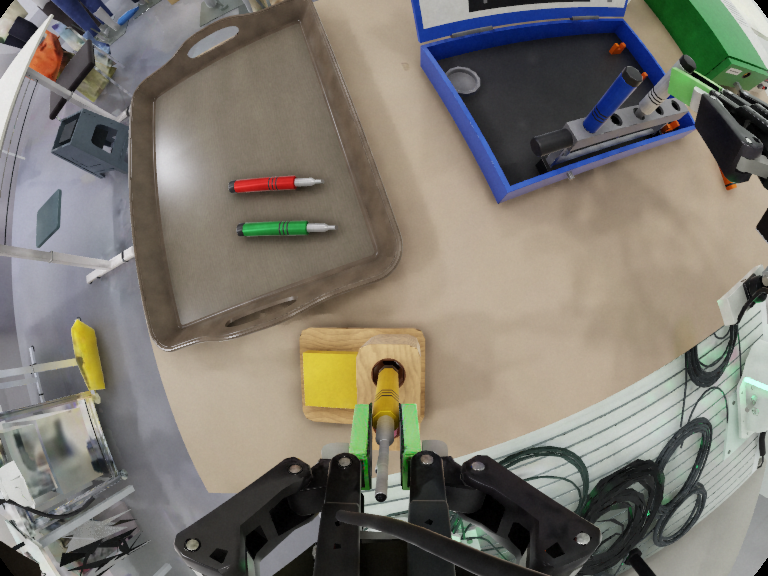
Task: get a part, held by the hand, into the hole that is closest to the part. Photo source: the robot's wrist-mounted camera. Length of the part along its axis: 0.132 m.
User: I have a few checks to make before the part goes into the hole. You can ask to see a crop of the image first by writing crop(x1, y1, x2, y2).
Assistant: crop(330, 330, 430, 430)
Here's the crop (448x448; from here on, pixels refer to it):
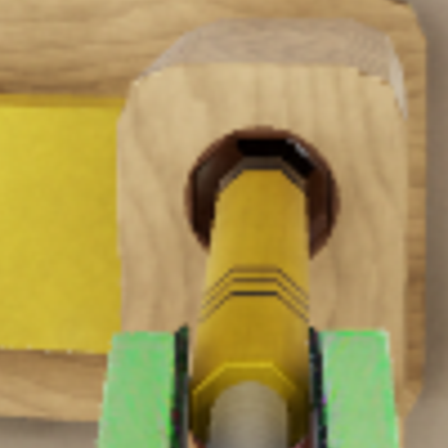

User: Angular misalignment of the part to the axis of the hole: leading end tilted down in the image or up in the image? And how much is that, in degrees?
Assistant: up, 5°

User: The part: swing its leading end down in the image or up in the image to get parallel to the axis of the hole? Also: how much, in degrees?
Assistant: down, 5°

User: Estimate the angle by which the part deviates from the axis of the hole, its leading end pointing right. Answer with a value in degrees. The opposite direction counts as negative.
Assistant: -3

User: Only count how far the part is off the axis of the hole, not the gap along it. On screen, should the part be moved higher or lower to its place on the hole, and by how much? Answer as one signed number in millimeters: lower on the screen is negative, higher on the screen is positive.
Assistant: -1.9 mm

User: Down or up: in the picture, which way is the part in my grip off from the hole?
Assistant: up
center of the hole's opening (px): [261, 201]
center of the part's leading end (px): [263, 195]
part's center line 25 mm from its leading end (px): [259, 252]
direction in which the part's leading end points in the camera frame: [0.03, -0.06, 1.00]

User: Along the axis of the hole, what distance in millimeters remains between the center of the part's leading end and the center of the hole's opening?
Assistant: Can't tell exactly when looking along the axis: roughly 0 to 24 mm. A side view would help.
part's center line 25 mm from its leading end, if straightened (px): [248, 237]
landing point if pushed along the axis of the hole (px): [264, 190]
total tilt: 6°
